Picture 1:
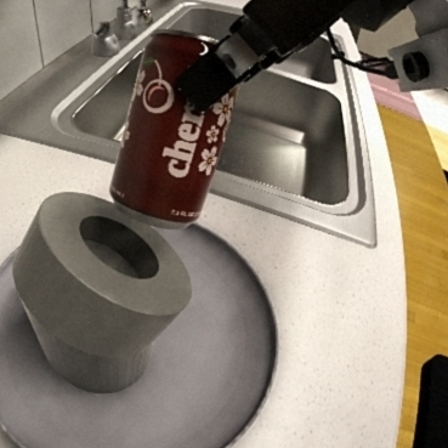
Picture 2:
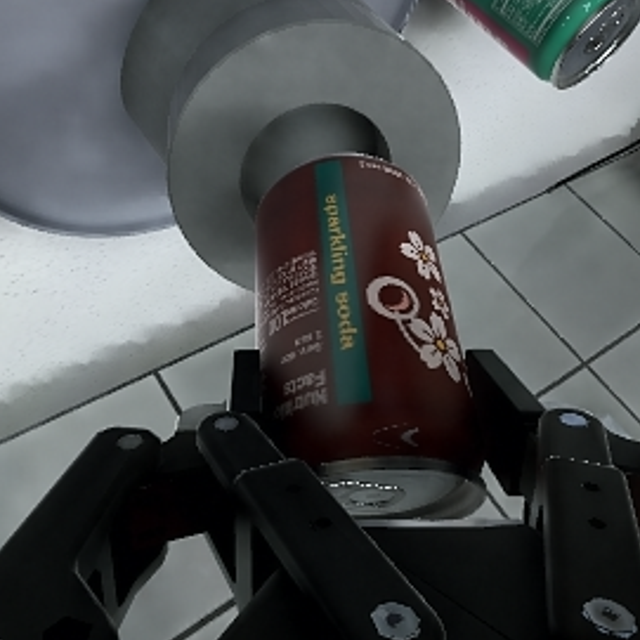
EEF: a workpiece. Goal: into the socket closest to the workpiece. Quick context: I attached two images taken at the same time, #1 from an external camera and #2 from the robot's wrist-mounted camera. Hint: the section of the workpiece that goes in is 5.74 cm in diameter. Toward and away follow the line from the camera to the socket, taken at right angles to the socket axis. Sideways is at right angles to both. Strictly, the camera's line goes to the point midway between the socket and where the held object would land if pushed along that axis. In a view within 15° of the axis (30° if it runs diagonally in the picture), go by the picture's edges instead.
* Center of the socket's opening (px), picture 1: [120, 245]
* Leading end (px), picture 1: [151, 214]
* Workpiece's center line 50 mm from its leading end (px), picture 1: [174, 134]
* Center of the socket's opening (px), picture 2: [316, 179]
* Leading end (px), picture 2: [338, 204]
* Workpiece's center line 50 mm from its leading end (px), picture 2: [351, 324]
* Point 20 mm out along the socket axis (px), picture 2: [326, 203]
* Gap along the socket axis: 30.0 mm
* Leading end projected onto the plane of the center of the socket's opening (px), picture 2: [321, 168]
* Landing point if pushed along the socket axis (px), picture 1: [125, 250]
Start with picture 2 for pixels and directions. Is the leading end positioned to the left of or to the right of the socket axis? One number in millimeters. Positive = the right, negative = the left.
3.7
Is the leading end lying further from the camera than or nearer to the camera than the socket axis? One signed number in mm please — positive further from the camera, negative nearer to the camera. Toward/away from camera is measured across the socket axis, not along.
-3.5
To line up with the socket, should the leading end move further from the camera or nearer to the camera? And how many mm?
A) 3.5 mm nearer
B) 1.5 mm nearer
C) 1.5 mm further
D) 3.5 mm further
D
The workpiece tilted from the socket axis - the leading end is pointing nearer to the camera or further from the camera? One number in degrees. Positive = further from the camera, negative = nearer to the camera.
-13
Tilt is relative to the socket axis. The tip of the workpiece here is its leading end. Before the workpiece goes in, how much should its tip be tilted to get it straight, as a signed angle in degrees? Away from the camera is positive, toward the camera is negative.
+13°
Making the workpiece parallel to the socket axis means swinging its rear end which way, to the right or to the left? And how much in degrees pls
Right, 12°
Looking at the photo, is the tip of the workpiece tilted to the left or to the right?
To the right.
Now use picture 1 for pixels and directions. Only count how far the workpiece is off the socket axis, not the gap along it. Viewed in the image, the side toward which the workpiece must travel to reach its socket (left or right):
Left
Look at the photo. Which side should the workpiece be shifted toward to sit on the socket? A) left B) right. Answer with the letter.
A
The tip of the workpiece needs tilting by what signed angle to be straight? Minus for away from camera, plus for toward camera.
-5°
